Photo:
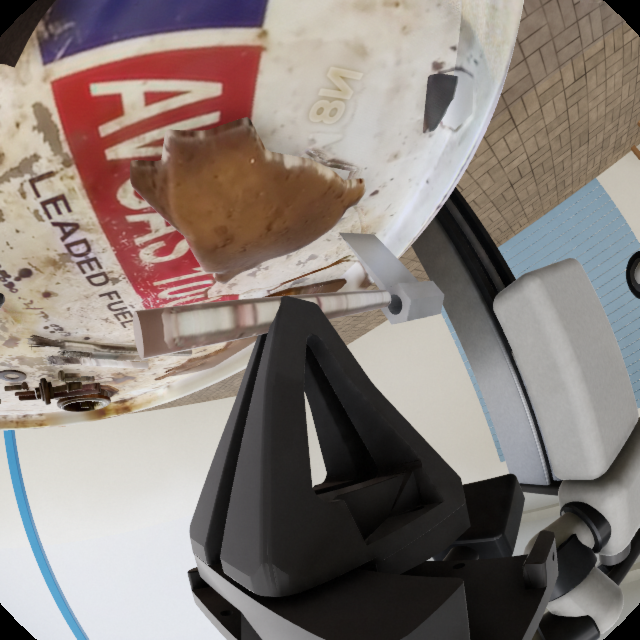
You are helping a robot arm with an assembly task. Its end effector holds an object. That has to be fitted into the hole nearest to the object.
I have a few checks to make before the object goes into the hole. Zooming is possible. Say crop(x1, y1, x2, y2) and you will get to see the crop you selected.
crop(310, 250, 430, 370)
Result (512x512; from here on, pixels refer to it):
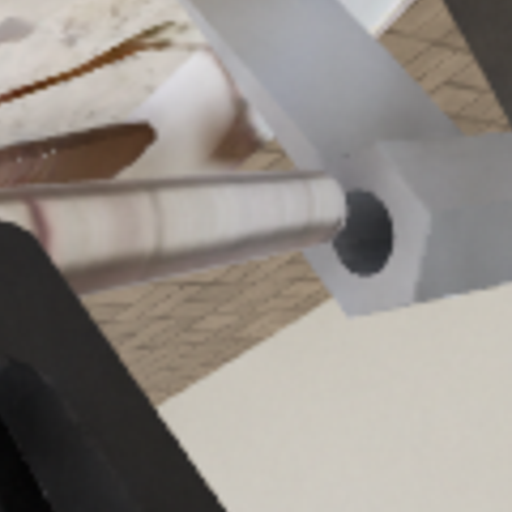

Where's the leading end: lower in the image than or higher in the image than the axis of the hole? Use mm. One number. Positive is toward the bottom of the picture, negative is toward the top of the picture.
-4

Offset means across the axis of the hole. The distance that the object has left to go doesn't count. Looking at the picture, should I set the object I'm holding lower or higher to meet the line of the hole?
lower

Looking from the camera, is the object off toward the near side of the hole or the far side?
Far side

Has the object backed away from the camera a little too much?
Yes

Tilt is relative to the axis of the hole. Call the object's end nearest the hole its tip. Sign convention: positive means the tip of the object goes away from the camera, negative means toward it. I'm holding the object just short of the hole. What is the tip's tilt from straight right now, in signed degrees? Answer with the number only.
14

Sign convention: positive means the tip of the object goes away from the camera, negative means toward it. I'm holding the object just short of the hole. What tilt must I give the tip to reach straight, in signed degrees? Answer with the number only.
-14

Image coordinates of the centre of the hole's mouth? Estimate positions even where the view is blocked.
(361, 232)

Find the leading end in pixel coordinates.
(316, 206)

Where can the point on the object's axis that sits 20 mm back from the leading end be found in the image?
(212, 221)

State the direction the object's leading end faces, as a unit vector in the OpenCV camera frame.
[0.69, -0.13, 0.71]

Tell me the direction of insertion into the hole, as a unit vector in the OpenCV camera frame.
[0.84, -0.14, 0.52]

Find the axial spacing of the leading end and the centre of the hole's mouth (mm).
5

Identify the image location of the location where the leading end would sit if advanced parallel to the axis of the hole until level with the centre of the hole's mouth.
(344, 203)

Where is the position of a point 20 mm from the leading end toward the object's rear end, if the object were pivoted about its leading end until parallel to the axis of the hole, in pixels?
(178, 224)
